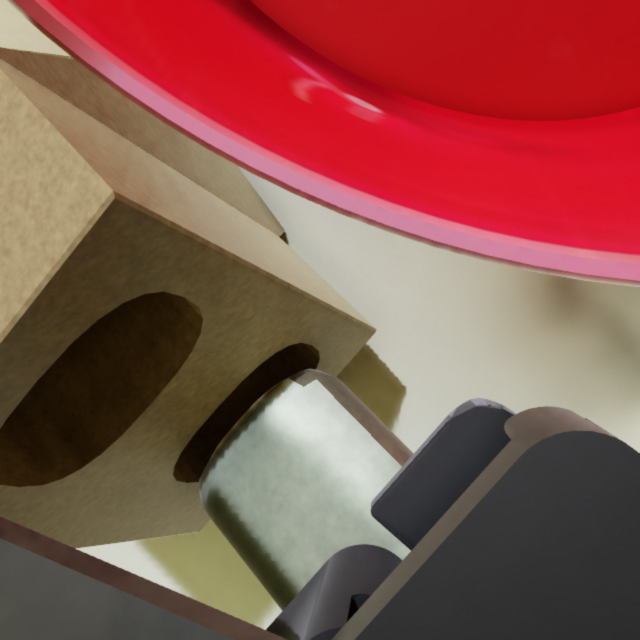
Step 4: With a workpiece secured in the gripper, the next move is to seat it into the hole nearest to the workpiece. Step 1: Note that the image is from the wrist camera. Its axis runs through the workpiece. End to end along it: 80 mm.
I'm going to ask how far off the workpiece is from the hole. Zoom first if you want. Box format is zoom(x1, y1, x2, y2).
zoom(50, 270, 400, 620)
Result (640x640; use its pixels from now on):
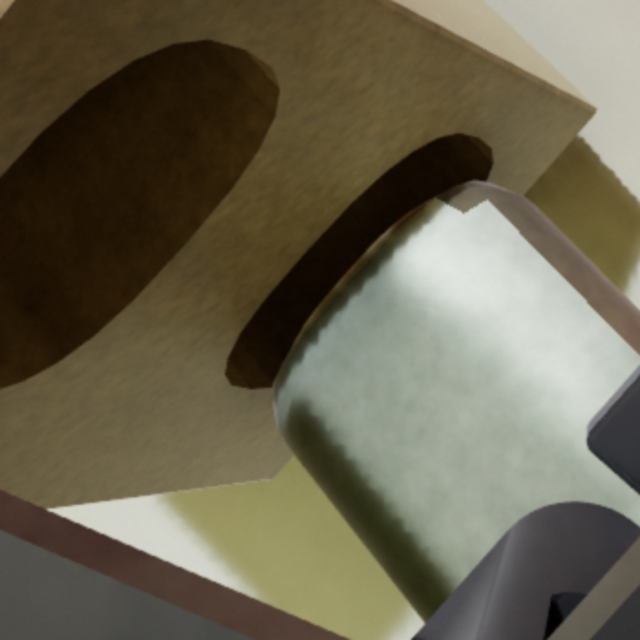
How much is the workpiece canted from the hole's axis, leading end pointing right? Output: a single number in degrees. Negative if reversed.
-1
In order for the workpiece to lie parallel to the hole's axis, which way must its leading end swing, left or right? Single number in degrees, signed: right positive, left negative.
+1
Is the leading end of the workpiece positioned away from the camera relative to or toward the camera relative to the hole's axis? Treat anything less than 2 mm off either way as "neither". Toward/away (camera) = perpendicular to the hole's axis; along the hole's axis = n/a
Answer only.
Away
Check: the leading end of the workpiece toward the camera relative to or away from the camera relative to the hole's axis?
Away
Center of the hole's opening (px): (363, 265)
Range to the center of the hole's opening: 17.8 cm
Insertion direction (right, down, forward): [-0.64, -0.64, 0.43]
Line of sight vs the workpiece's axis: 67°
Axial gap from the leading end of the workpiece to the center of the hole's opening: 1 mm
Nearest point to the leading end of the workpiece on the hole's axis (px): (368, 270)
